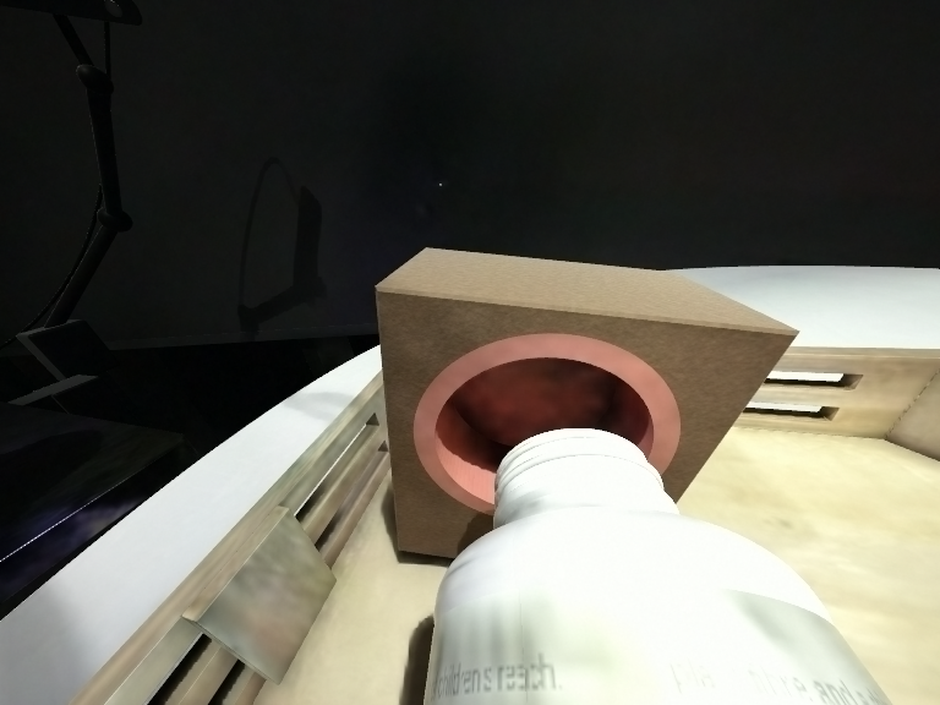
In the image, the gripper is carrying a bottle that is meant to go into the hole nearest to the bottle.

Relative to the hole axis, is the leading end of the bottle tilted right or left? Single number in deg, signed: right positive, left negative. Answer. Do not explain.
0
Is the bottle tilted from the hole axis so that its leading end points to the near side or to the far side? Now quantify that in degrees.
4° to the near side
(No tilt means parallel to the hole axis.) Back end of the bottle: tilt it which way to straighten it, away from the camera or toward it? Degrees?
Toward the camera, 4°
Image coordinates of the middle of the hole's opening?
[538, 448]
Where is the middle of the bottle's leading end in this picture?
[569, 476]
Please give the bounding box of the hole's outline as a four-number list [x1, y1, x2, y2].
[434, 358, 653, 512]
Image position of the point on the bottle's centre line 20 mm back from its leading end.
[592, 574]
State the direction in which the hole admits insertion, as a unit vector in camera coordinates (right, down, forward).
[0.09, -0.49, 0.87]
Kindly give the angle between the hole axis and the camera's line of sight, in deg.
48
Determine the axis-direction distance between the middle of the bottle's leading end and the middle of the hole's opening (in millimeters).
8
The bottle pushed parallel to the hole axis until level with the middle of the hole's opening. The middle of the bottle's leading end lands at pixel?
[563, 450]
